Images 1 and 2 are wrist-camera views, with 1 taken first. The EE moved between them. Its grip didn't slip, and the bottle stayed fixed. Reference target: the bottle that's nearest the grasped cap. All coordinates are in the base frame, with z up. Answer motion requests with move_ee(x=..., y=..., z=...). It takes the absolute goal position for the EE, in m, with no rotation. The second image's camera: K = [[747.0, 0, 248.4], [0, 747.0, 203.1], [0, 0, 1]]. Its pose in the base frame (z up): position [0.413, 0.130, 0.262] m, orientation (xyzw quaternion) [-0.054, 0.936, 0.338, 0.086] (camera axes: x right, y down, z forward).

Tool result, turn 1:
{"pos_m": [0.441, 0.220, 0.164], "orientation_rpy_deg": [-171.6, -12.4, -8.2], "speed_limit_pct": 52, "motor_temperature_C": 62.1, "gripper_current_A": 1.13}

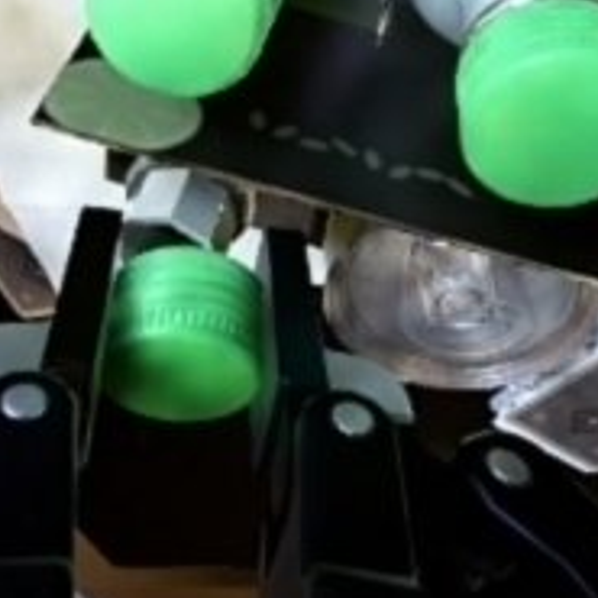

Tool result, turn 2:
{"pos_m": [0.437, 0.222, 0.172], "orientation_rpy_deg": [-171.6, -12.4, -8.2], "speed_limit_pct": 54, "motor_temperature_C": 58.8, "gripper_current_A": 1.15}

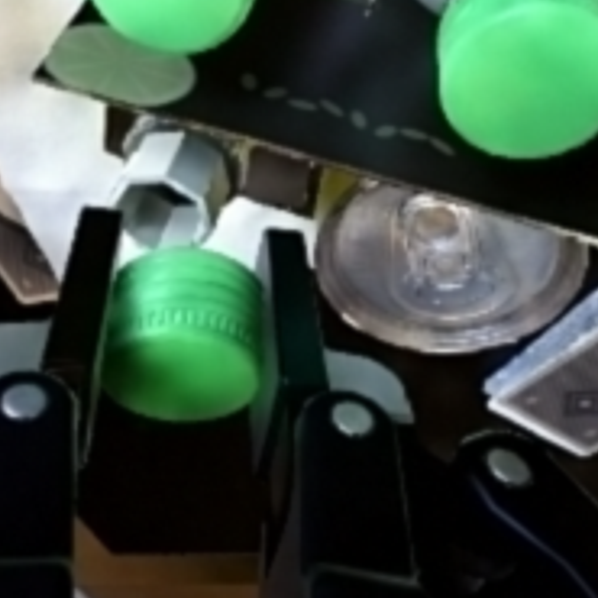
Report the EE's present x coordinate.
0.437

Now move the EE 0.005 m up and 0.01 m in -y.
move_ee(x=0.437, y=0.212, z=0.177)

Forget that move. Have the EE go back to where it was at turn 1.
move_ee(x=0.441, y=0.220, z=0.164)
